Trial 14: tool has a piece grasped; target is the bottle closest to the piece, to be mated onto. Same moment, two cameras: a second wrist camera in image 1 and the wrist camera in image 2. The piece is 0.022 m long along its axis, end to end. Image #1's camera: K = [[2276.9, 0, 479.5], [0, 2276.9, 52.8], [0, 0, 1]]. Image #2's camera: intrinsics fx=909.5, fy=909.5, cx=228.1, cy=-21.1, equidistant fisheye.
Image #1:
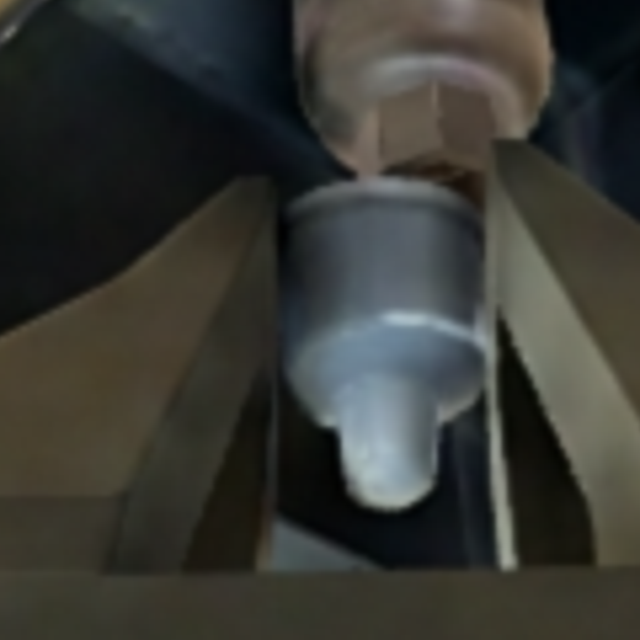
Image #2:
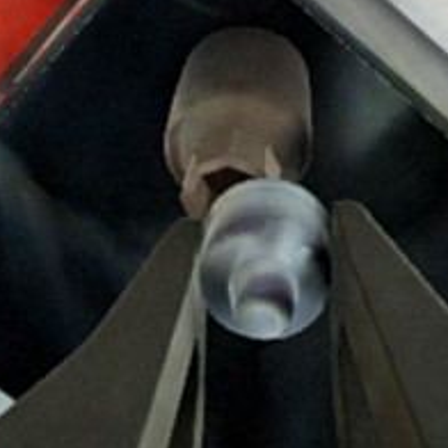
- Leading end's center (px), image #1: [376, 238]
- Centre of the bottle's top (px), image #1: [441, 208]
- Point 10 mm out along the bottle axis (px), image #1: [453, 297]
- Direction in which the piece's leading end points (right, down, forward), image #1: [-0.07, -0.77, 0.63]
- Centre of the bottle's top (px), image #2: [228, 198]
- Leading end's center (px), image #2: [268, 240]
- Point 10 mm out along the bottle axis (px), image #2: [221, 239]
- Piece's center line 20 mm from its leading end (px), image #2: [264, 309]
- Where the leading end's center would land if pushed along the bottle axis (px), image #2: [271, 216]
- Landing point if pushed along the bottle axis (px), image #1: [371, 187]
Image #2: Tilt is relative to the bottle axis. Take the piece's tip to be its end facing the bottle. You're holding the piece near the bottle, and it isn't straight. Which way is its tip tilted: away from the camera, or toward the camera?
away
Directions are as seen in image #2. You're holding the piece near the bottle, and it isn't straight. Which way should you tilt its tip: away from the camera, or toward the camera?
toward
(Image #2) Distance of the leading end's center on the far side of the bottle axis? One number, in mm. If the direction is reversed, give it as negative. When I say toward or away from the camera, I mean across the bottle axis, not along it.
1.9
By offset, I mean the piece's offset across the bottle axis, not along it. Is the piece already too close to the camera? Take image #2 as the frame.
No
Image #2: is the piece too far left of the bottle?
no
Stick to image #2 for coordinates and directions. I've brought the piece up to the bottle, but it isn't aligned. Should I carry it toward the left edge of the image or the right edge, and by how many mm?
The left edge, 5.9 mm
